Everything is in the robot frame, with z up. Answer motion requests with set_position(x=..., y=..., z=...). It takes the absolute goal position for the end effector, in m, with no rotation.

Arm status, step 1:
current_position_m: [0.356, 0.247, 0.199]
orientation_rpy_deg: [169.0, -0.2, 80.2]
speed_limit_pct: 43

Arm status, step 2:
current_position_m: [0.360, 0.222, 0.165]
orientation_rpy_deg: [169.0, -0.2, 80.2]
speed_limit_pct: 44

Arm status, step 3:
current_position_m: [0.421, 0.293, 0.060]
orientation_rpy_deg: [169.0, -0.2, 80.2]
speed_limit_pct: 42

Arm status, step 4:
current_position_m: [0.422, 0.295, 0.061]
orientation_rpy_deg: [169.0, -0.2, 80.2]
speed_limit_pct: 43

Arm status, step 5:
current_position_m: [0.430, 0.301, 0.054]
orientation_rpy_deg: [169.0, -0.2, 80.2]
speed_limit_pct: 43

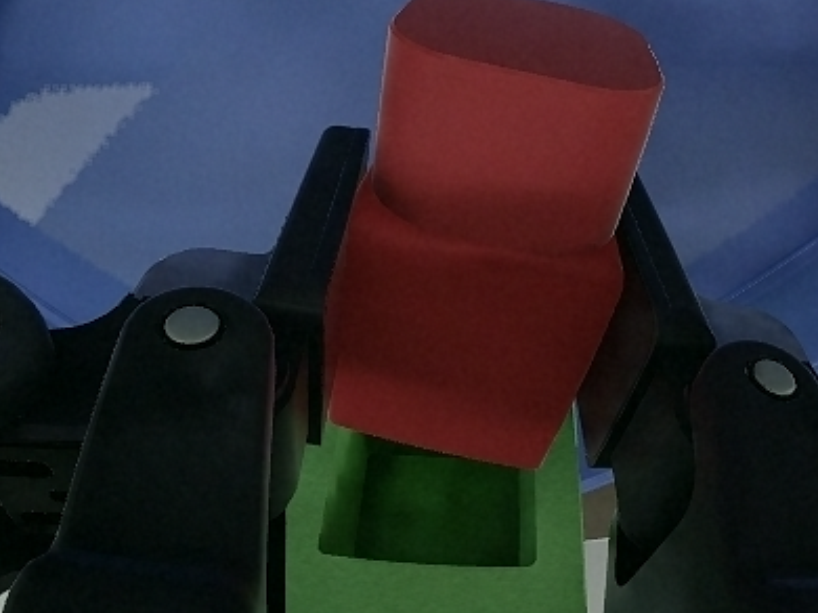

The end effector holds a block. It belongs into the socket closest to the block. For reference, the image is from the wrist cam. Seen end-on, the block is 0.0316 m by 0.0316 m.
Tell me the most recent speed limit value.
43%
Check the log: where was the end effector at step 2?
[0.360, 0.222, 0.165]
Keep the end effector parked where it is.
set_position(x=0.430, y=0.301, z=0.054)
